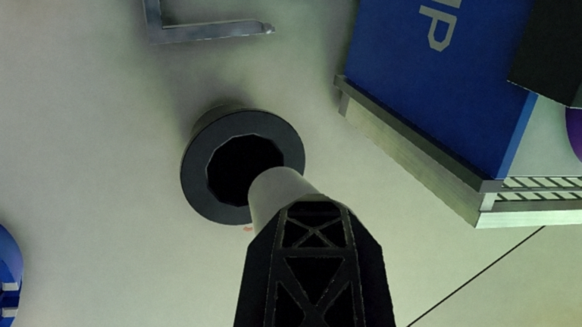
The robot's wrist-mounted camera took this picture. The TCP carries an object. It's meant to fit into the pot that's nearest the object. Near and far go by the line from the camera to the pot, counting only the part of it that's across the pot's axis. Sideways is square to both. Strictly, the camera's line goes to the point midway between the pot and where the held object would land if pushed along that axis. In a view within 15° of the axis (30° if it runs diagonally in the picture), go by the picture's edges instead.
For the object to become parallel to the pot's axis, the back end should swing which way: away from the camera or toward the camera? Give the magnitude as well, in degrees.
away, 1°
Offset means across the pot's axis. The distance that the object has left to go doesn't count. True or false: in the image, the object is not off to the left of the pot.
True
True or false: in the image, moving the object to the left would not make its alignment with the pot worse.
True
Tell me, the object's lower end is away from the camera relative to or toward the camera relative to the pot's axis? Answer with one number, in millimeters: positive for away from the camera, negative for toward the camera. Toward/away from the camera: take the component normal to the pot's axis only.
-3.6
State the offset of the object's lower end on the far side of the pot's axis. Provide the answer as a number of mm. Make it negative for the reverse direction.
-3.6
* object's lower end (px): (276, 192)
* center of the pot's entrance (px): (245, 171)
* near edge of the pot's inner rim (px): (227, 141)
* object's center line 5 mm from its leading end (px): (280, 200)
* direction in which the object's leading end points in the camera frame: [-0.30, -0.44, 0.84]
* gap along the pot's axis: 28.0 mm
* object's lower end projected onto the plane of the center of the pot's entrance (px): (253, 157)
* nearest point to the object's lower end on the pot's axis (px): (267, 208)
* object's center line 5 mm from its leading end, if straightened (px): (281, 200)
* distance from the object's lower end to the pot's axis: 6.4 mm
